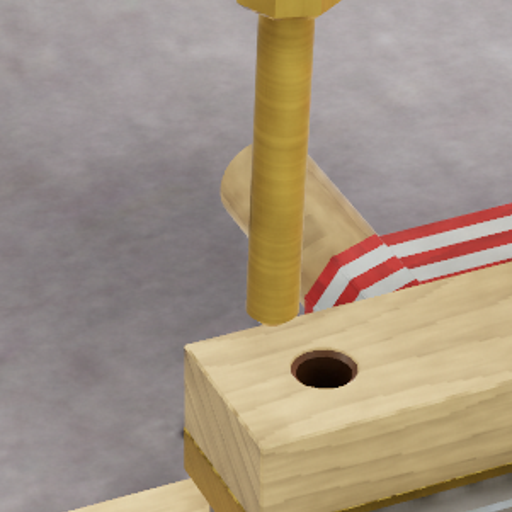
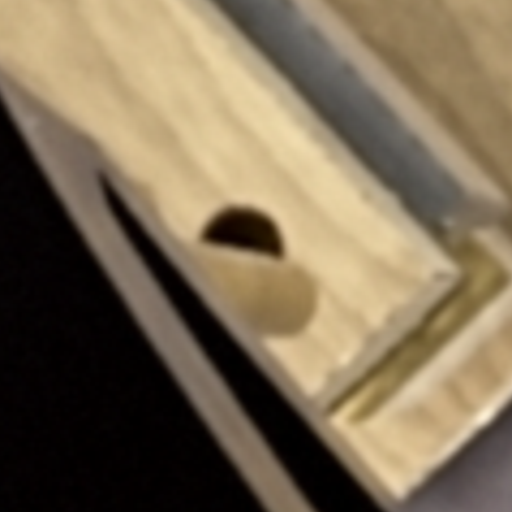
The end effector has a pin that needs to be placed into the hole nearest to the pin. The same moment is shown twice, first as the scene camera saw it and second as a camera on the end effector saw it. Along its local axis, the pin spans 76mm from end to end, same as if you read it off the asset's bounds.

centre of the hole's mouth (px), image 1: (324, 367)
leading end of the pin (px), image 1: (271, 318)
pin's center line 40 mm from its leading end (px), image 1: (286, 12)
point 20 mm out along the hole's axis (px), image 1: (328, 223)
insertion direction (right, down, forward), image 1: [0.02, 0.83, 0.56]
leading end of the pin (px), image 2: (284, 300)
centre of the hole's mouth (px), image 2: (240, 250)
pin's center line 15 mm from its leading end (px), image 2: (227, 293)
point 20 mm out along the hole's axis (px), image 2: (156, 243)
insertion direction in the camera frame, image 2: [0.32, 0.09, 0.94]
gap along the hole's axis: 10.8 mm
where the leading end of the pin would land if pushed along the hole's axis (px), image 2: (322, 300)
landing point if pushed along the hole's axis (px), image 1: (270, 395)
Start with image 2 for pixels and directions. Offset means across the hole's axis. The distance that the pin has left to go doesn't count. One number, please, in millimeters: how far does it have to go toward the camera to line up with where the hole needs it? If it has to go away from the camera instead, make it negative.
-7.3 mm
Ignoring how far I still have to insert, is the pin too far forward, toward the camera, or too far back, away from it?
It's too far forward.
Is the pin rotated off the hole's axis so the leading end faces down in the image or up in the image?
down
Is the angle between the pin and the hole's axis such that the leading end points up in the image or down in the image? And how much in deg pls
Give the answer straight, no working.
down, 2°
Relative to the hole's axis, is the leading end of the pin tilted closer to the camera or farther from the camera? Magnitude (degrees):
farther, 1°
